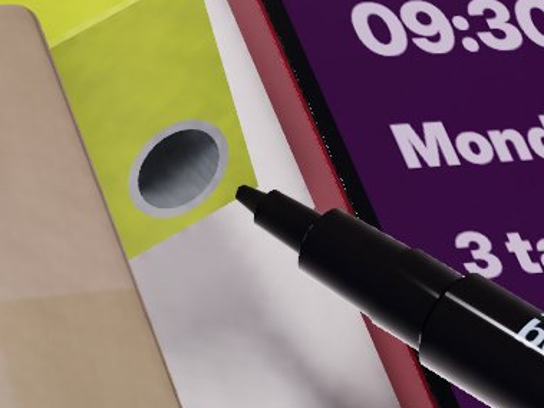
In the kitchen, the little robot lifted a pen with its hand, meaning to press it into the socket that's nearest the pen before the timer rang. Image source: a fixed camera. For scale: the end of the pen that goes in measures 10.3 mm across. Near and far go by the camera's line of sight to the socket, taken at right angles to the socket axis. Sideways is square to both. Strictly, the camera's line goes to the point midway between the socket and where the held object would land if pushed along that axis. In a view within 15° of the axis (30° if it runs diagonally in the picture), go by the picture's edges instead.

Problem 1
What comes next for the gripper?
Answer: Swing the pen's rear end 14 degrees left and 18 degrees toward the camera, pivoting on its leading end. Shift the pen 3.7 mm left and 8.1 mm toward the camera. Then guide it straight in.
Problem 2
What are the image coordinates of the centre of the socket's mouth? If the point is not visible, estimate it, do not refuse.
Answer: [178, 169]
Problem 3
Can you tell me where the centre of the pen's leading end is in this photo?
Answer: [235, 188]
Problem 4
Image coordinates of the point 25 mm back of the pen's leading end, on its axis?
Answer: [379, 276]
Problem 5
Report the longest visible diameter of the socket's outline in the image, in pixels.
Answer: 93 px
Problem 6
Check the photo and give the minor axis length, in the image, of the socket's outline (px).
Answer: 66 px
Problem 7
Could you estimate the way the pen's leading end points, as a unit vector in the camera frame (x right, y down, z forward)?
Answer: [-0.79, -0.47, 0.40]
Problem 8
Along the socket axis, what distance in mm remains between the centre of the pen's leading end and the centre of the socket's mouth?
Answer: 2.0 mm
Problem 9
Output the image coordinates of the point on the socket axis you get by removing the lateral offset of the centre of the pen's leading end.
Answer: [185, 176]
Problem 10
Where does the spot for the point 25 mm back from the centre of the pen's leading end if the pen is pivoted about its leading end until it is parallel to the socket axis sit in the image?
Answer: [328, 286]
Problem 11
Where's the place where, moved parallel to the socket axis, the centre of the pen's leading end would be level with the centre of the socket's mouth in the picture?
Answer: [228, 181]
